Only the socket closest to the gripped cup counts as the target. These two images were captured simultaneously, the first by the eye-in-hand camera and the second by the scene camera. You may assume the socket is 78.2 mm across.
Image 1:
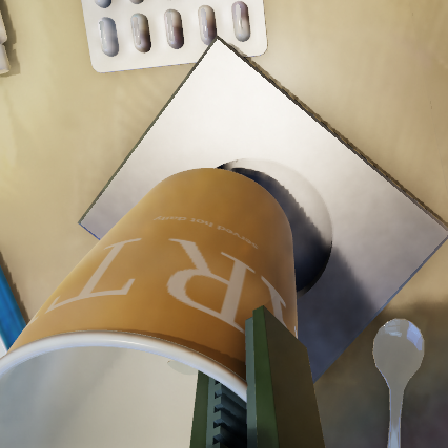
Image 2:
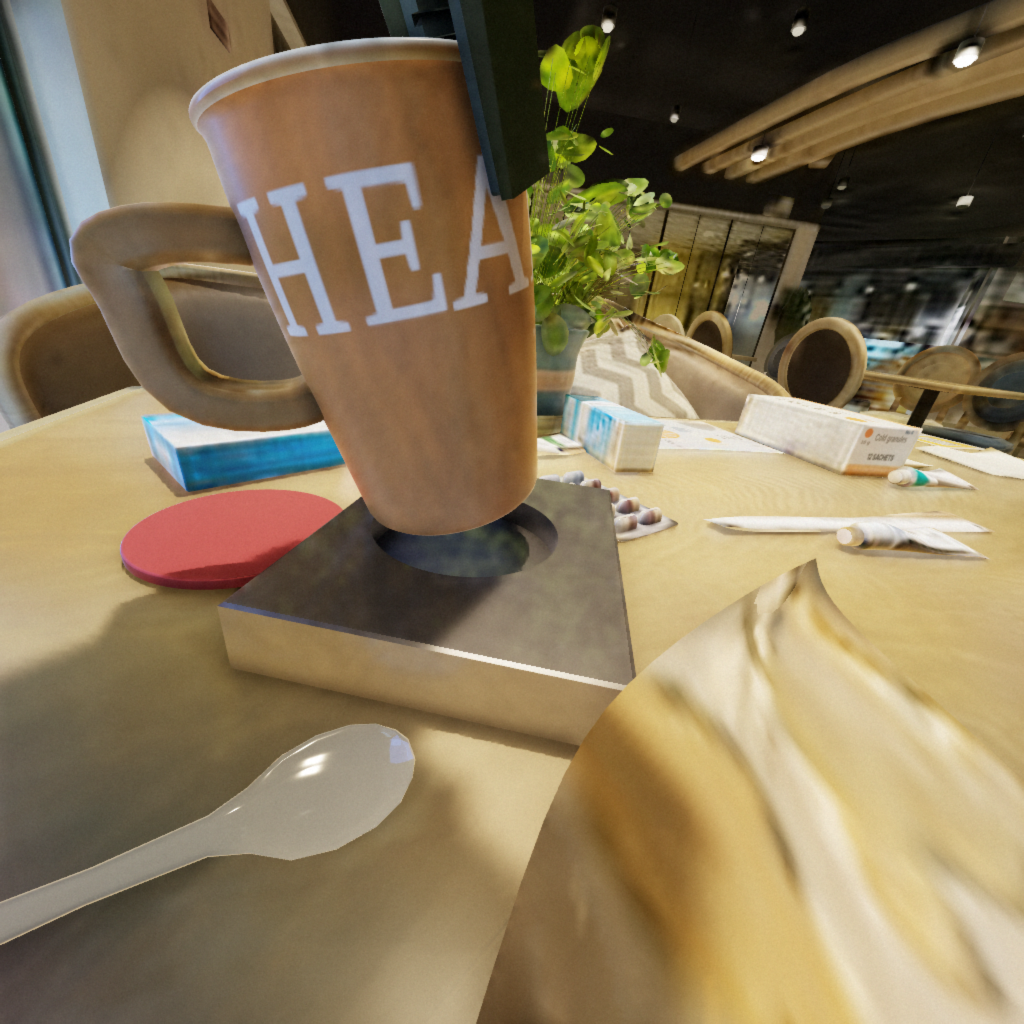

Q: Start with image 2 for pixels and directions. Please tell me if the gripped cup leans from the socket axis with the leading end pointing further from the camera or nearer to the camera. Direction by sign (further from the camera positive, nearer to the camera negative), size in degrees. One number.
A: 8

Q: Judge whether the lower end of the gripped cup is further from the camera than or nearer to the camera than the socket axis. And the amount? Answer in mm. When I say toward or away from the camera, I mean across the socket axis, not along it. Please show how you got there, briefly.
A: Image 2: leading end at [454, 487], socket at [467, 525]
Image 1: leading end at [215, 238], socket at [254, 236]
Let g be the gap along the axis, d the offset away from image 2's camera, and s the offset to the right in image 2
s ≈ -6.7 mm
In image 2 it looks 16.5 mm out along the axis: 0.89 g + 0.45 d + 0.01 s = 16.5
In image 1 it looks -15.6 mm across the axis (right is positive): -0.99 d - 0.12 s = -15.6
Solving: g = 10.2 mm, d = 16.6 mm
Answer: Further, 16.6 mm

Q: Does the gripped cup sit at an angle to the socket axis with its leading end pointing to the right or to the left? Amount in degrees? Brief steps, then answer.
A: Leading end at [454, 487]
50 mm back along its center line: [428, 376]
If it were straight, that would be at [461, 372]
The difference has a component of 32.3 px to the left
At about 2.58 px/mm, that's 32.3 / 2.58 = 12.5 mm
Its tail end leans asin(12.5 / 50) = 14° that way, so its leading end points to the right
Answer: Right, 14°
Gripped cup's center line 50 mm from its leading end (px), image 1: [192, 298]
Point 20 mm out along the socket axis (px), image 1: [248, 245]
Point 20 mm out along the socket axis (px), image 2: [470, 481]
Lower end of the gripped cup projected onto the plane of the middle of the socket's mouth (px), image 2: [453, 507]
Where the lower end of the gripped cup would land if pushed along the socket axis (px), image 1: [219, 233]

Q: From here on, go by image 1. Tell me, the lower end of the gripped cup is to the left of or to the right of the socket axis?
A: Left

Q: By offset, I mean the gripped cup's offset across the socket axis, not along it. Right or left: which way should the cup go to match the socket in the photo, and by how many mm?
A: Right, 17.7 mm
